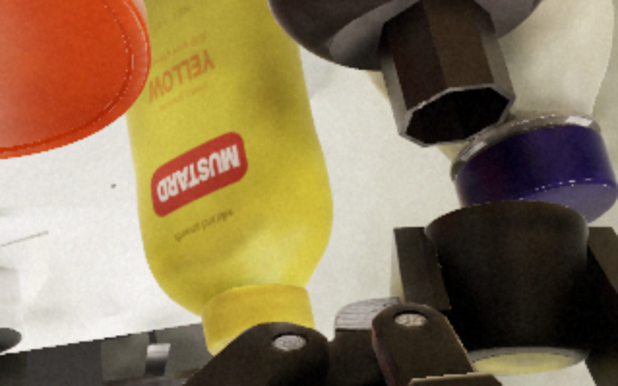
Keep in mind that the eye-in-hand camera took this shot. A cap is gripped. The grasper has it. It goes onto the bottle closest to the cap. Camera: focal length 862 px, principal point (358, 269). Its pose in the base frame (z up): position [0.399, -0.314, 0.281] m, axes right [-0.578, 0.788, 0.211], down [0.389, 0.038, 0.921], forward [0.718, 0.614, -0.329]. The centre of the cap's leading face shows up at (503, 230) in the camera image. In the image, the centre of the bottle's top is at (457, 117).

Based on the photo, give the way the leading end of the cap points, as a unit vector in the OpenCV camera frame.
[-0.01, -0.95, 0.31]
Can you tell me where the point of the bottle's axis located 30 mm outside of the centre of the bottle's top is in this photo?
(493, 242)
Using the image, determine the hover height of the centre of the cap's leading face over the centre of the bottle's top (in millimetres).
31
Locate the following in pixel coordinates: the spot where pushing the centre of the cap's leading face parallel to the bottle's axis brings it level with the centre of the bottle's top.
(463, 96)
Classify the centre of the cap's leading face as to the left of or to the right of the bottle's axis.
Right
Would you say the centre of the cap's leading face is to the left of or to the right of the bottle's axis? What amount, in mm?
3 mm right
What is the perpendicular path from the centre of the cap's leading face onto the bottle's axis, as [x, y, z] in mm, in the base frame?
[7.1, 4.5, 0.0]
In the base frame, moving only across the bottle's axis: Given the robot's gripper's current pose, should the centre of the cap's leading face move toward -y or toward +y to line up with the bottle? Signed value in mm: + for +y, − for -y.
+4
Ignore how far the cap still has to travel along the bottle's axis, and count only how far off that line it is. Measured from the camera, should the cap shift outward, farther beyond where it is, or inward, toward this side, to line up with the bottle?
Outward
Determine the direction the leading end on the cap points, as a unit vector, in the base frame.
[-0.14, 0.14, -0.98]
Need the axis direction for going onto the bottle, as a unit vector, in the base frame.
[0.00, 0.00, -1.00]
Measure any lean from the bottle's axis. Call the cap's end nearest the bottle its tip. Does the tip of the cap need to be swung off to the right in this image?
No.
